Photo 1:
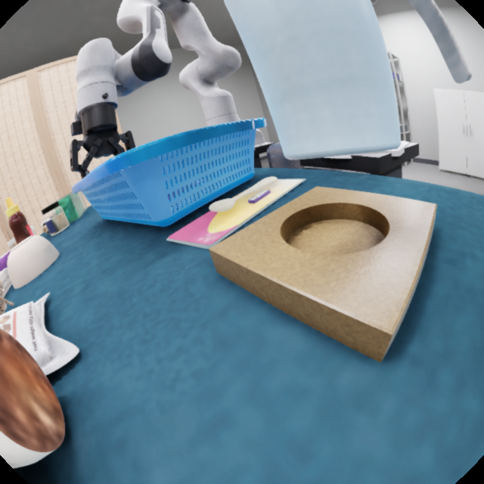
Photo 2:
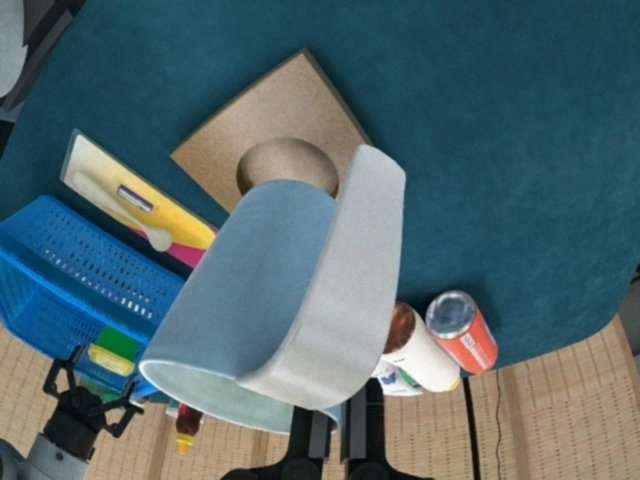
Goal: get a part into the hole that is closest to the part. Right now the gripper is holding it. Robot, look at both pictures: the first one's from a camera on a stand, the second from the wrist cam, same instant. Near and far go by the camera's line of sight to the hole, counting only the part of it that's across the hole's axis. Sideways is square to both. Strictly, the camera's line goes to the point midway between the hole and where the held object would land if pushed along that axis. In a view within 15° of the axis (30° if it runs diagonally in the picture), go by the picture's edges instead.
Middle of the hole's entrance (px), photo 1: [334, 223]
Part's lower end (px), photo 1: [342, 151]
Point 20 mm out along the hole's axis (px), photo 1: [332, 193]
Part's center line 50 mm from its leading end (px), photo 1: [321, 62]
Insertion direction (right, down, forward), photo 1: [0.24, 0.86, 0.46]
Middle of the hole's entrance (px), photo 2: [286, 183]
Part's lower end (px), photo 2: [292, 224]
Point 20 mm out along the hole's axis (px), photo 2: [282, 201]
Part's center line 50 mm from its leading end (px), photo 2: [269, 297]
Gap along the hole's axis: 45.4 mm
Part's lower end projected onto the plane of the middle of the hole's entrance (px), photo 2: [301, 178]
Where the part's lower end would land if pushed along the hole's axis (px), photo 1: [348, 227]

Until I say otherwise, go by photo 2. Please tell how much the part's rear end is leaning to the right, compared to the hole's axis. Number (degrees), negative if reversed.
-6

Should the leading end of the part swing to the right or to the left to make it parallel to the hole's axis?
Left

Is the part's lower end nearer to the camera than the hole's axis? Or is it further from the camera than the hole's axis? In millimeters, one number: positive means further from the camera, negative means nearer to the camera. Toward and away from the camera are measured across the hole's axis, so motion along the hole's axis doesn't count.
-6.6
